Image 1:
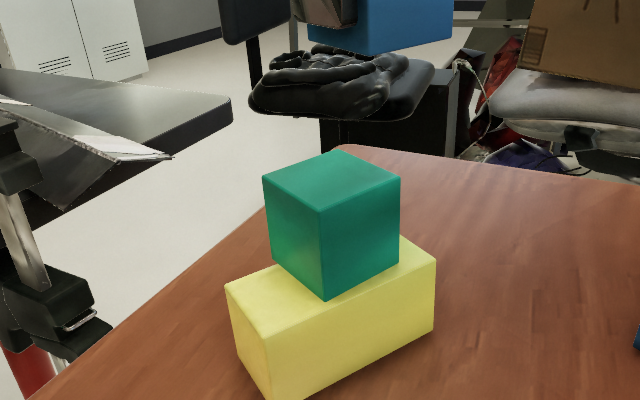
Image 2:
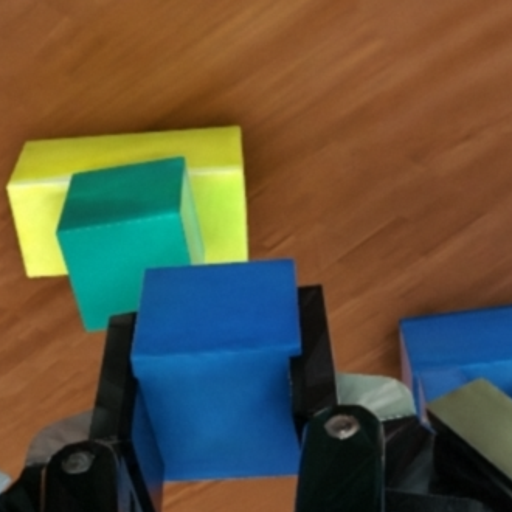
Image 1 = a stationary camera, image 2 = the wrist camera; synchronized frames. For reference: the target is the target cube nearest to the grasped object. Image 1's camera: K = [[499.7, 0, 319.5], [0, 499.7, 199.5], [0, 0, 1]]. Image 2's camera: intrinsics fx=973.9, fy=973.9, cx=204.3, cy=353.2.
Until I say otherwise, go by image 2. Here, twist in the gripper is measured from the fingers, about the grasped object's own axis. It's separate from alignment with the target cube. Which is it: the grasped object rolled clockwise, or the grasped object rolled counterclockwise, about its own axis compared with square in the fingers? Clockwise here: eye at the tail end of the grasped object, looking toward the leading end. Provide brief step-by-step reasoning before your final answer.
Across its leading end, its midline runs from (154, 329) to (297, 320)
Square in the fingers, that would run from (155, 335) to (297, 314)
So it's rolled about 6° clockwise
So: clockwise

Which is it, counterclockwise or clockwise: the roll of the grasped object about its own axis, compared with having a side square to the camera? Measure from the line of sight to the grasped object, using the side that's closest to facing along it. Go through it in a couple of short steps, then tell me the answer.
Across its leading end, its midline runs from (154, 329) to (297, 320)
Square to the camera, that would run from (153, 323) to (297, 326)
So it's rolled about 6° counterclockwise
So: counterclockwise

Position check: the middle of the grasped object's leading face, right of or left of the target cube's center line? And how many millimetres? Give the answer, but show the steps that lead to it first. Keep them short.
Leading end at (225, 325), target cube at (130, 275)
Gap along the axis ≈ 33.1 mm
Pushed straight on, it lands at (225, 241)
Its miss has a component of 92.1 px right
Scale that way ≈ 4.34 px/mm
Offset = 92.1 / 4.34 = 21.2 mm
So: right, 21.2 mm

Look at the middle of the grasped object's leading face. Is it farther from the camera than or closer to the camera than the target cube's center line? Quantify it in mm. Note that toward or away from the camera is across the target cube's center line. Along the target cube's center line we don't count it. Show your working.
Image 2: leading end at (225, 325), target cube at (130, 275)
Image 1: leading end at (377, 39), target cube at (329, 175)
Let g be the gap along the axis, d the offset away from image 2's camera, and s the offset to the right in image 2
s ≈ 21.2 mm
In image 2 it looks 6.8 mm out along the axis: 0.54 g + 0.84 d - 0.07 s = 6.8
In image 1 it looks 37.7 mm out along the axis: 0.9 g - 0.41 d + 0.16 s = 37.7
Solving: g = 33.0 mm, d = -11.3 mm
So: closer, 11.3 mm

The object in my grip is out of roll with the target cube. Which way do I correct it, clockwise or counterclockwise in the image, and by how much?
Counterclockwise, by 5°.

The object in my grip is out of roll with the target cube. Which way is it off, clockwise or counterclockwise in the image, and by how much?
Clockwise, by 5°.
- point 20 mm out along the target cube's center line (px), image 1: (325, 107)
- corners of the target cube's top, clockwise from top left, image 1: (259, 174), (338, 147), (402, 175), (318, 211)
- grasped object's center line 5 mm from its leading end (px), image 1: (377, 21)
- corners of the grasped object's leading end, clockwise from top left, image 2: (144, 266), (294, 256), (301, 379), (163, 387)
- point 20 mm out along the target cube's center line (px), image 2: (123, 324)
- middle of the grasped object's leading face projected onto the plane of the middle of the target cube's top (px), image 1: (377, 147)

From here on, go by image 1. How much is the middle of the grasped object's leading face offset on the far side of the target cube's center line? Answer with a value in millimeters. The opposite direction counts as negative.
19.0

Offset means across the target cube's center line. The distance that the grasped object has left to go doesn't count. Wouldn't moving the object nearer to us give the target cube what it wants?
Yes
